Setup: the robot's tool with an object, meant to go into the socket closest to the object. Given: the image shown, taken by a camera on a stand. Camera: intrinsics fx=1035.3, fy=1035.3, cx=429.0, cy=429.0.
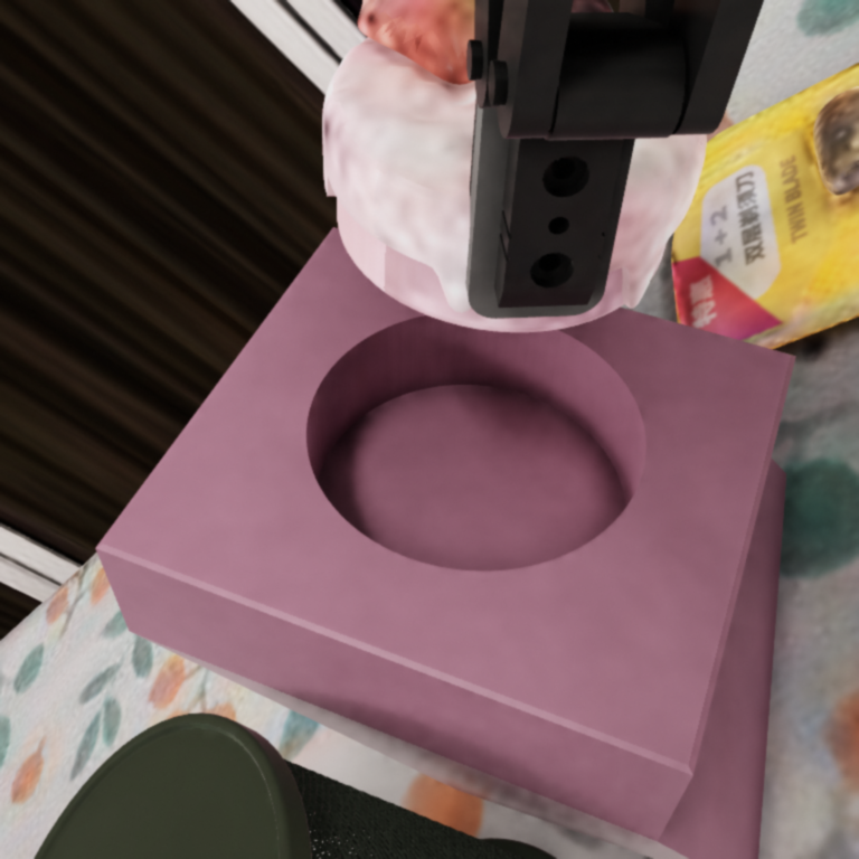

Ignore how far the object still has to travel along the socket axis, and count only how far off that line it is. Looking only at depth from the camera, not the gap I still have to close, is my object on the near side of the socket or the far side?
It's on the far side.
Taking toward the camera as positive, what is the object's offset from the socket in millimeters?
-21 mm
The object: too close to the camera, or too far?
Too far
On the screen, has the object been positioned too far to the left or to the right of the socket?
It has been positioned too far to the right.
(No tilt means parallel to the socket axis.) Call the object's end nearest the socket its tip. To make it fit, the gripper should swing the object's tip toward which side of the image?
Right
